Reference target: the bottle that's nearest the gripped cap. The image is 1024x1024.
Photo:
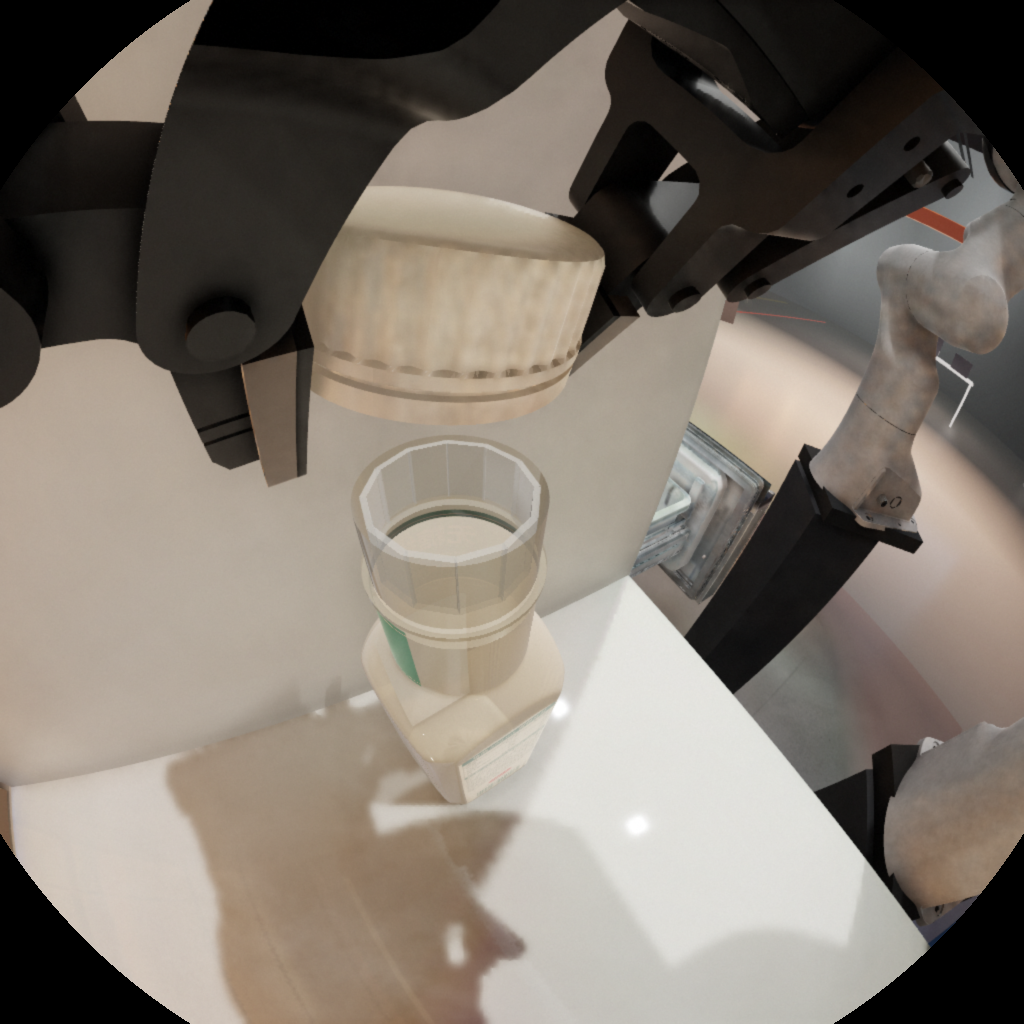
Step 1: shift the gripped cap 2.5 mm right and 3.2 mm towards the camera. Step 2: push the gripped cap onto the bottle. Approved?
No. That move goes the wrong way. Tilt the gripped cap's rear end 9° left and 8° away from the camera, pivoting on its leading end. Shift the gripped cap 2.5 mm right and 3.2 mm away from the camera. Then push it straight on.
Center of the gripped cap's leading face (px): (429, 337)
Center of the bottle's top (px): (450, 491)
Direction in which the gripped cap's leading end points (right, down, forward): [-0.23, 0.63, 0.74]
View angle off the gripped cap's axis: 63°
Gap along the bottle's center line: 32.0 mm
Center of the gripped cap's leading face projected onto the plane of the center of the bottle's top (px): (437, 502)
